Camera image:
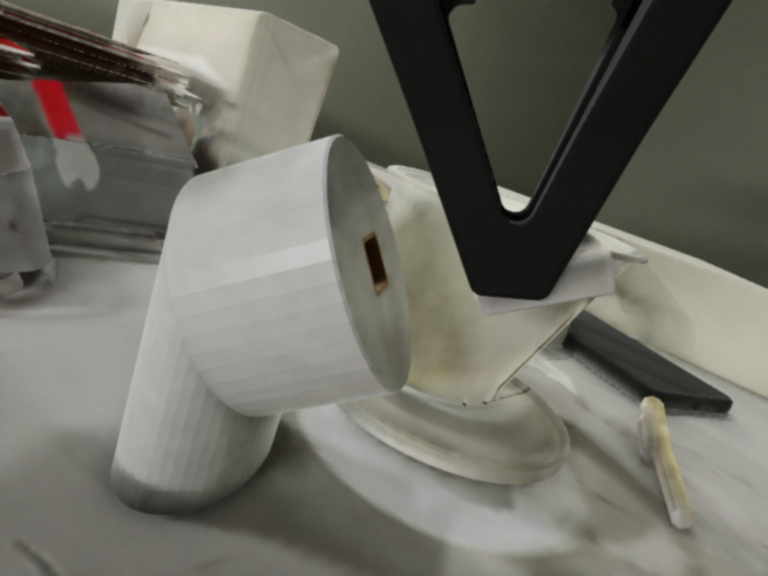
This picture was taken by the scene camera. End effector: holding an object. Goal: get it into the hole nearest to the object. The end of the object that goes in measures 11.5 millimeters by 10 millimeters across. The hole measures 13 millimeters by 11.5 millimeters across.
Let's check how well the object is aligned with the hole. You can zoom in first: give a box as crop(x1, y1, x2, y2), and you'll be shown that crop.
crop(310, 140, 710, 540)
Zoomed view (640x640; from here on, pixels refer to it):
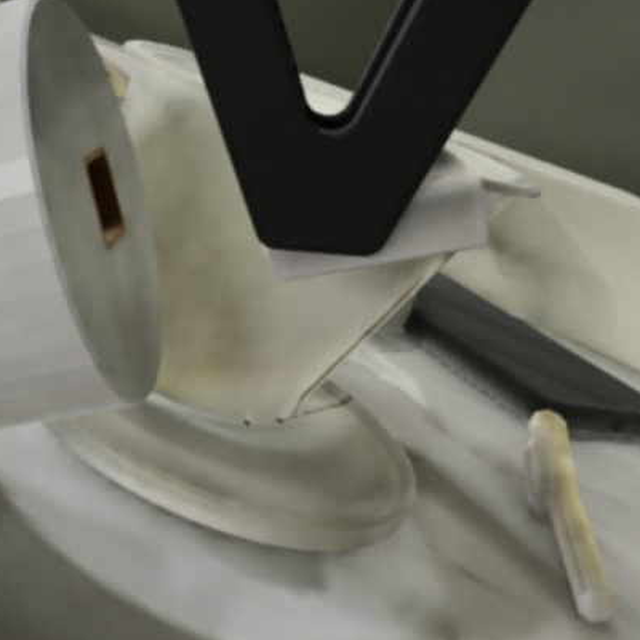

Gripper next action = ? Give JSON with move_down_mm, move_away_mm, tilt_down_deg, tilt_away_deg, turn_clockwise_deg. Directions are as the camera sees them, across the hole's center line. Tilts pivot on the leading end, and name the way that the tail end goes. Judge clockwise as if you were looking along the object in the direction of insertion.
{"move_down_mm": -9.8, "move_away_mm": 6.2, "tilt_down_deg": 0, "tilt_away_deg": 0, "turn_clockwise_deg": 13}

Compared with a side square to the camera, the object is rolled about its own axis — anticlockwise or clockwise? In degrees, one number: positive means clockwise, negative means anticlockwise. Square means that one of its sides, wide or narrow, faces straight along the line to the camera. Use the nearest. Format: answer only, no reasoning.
-24

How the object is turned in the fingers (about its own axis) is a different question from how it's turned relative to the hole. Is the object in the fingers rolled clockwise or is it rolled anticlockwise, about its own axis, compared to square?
anticlockwise
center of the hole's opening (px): (105, 196)
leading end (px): (257, 236)
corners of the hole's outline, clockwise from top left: (85, 163), (104, 152), (123, 225), (106, 244)
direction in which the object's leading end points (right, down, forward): [-0.95, 0.21, 0.22]

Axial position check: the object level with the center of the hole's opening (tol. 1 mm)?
no
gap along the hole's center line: 20.3 mm
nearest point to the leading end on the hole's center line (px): (245, 163)
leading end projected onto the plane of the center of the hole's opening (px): (110, 267)
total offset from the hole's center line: 11.6 mm
